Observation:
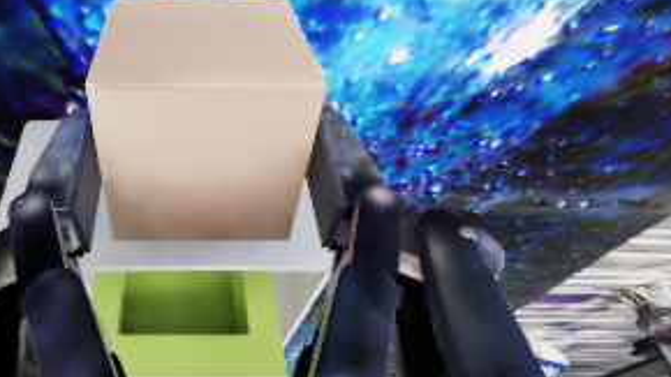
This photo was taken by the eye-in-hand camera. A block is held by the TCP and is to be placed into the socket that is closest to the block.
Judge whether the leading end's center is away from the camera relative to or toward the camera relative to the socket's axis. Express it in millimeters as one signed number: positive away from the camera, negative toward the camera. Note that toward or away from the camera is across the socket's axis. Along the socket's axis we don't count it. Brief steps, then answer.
Leading end at (200, 180), socket at (183, 273)
Gap along the axis ≈ 72.6 mm
Pushed straight in, it lands at (183, 272)
Its miss has a component of 0.7 px away from the camera
Scale that way ≈ 1.79 px/mm
Offset = 0.7 / 1.79 = 0.4 mm
Final answer: 0.4

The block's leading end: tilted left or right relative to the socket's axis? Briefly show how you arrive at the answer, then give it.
Leading end at (200, 180)
50 mm back along its center line: (203, 58)
If it were straight, that would be at (220, 71)
The difference has a component of 18.6 px left
At about 3.36 px/mm, that's 18.6 / 3.36 = 5.5 mm
Its tail end leans asin(5.5 / 50) = 6° that way, so its leading end points right
Final answer: Right

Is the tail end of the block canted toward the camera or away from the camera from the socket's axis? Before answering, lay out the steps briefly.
Leading end at (200, 180)
50 mm back along its center line: (203, 58)
If it were straight, that would be at (220, 71)
The difference has a component of 10.9 px away from the camera
At about 1.97 px/mm, that's 10.9 / 1.97 = 5.5 mm
Its tail end leans asin(5.5 / 50) = 6° that way, so its leading end points toward the camera
Final answer: Away
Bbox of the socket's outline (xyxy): [116, 220, 249, 334]
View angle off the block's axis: 47 degrees
